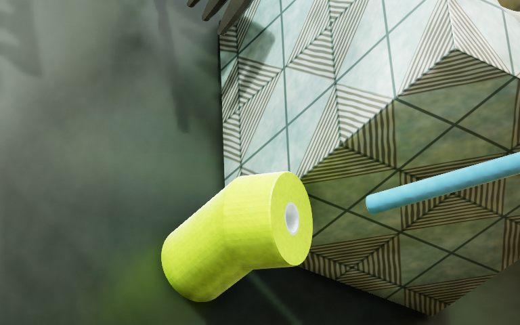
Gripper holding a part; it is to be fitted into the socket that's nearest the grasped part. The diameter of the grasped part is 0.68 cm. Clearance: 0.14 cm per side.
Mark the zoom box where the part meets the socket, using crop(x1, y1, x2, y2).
crop(260, 75, 510, 325)
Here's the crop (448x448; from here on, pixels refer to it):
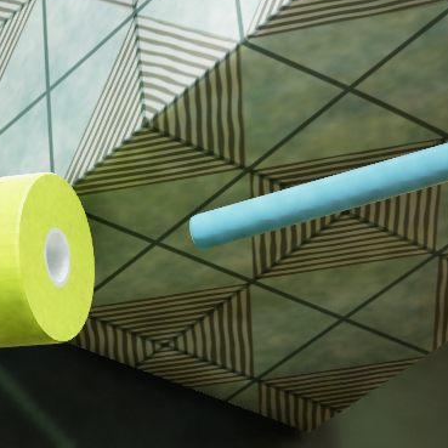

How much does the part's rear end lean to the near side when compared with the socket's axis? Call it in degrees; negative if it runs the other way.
-6

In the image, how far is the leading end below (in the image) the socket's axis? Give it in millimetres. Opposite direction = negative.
-2

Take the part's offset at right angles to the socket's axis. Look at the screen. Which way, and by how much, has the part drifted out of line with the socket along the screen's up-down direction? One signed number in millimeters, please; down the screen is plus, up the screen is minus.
-2 mm

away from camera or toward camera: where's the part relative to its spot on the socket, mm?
away from camera, 2 mm

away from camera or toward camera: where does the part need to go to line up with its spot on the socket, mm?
toward camera, 2 mm

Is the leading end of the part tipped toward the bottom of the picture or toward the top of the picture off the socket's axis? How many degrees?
down, 10°

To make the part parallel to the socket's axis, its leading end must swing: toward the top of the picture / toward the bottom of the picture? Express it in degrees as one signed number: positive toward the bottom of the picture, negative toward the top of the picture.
-10
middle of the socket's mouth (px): (57, 257)
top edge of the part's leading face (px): (189, 216)
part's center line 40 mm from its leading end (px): (395, 177)
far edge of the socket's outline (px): (68, 256)
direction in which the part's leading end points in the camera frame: [-0.89, 0.27, 0.36]
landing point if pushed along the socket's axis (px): (61, 246)
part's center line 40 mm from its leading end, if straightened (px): (397, 215)
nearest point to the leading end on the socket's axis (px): (190, 245)
